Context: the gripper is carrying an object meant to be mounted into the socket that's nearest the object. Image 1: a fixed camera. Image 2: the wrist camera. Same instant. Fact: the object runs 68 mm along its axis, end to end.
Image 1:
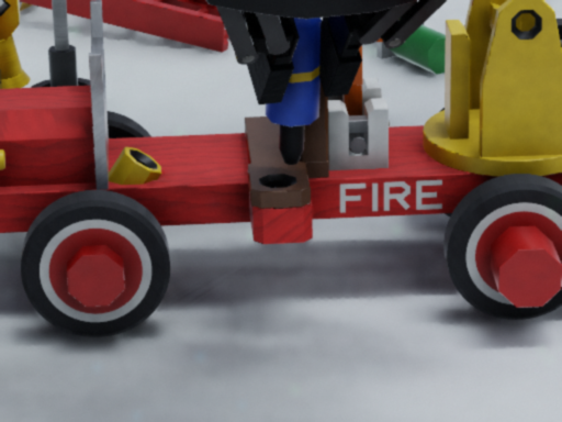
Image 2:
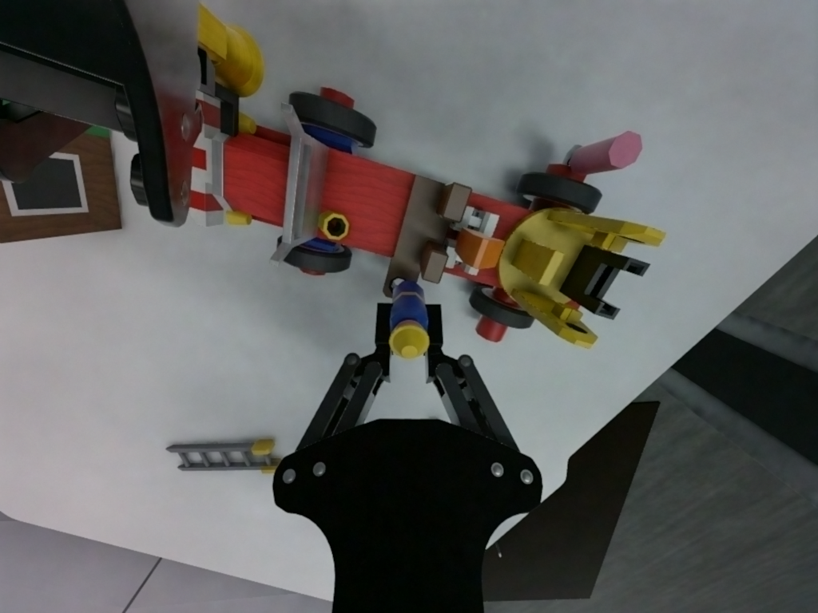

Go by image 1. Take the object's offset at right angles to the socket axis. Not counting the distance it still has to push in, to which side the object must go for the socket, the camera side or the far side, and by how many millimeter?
To the camera side, 4.9 mm.

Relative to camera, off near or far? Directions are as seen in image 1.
Far

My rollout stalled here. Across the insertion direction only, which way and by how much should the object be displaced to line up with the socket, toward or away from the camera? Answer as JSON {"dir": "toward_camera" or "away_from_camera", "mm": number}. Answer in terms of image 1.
{"dir": "toward_camera", "mm": 4.9}

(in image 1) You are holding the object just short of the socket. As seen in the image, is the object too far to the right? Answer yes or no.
Yes

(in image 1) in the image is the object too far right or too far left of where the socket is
too far right

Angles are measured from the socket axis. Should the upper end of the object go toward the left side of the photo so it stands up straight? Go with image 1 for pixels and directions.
Yes

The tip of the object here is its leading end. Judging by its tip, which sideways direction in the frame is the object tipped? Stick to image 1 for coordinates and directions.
Left

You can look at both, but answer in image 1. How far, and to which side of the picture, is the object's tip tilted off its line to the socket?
2° to the left

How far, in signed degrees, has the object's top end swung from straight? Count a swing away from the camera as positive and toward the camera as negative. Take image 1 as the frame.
-3°

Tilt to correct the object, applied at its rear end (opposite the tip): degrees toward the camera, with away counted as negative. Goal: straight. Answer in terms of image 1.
-3°

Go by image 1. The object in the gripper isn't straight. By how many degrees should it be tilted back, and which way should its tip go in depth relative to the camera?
3°, tip toward the camera
